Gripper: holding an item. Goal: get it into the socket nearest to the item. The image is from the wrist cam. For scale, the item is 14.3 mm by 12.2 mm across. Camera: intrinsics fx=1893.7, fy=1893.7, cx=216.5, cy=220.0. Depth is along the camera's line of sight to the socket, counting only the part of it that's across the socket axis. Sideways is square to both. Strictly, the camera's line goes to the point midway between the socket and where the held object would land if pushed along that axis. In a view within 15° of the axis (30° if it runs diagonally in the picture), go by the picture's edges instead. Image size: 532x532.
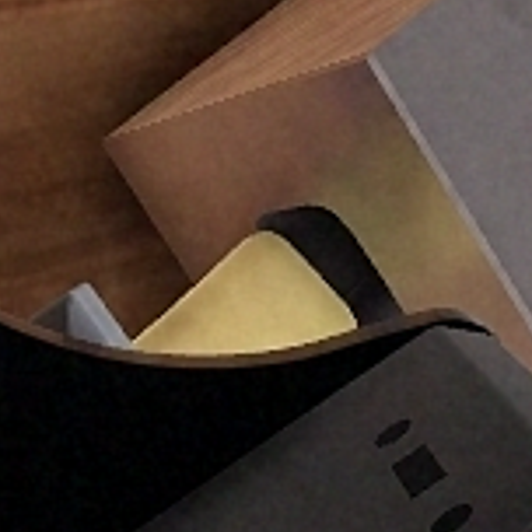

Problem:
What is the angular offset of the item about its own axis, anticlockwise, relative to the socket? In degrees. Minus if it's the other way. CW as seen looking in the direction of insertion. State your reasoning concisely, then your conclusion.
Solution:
Across its leading end, its midline runs from x=255, y=235 to x=351, y=339
Matched to the socket, that would run from x=265, y=229 to x=339, y=344
So it's rolled about 20° anticlockwise
Answer: +20
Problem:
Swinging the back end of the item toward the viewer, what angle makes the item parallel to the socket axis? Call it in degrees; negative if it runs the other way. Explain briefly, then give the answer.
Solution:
Leading end at x=303, y=287
10 mm back along its center line: x=233, y=350
If it were straight, that would be at x=234, y=349
The difference has a component of 1.2 px away from the viewer
At about 5.05 px/mm, that's 1.2 / 5.05 = 0.2 mm
Its back end leans asin(0.2 / 10) = 1° that way, so its leading end points toward the viewer
Answer: +1
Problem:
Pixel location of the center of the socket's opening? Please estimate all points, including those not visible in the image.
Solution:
x=333, y=278
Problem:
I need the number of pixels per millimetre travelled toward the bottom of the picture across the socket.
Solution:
10.3
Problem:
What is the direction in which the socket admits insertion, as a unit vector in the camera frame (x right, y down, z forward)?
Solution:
[0.66, -0.55, 0.50]
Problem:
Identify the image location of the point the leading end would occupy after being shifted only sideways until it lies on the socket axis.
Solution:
x=307, y=301
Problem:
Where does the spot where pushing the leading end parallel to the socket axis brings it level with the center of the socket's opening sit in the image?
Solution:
x=328, y=265
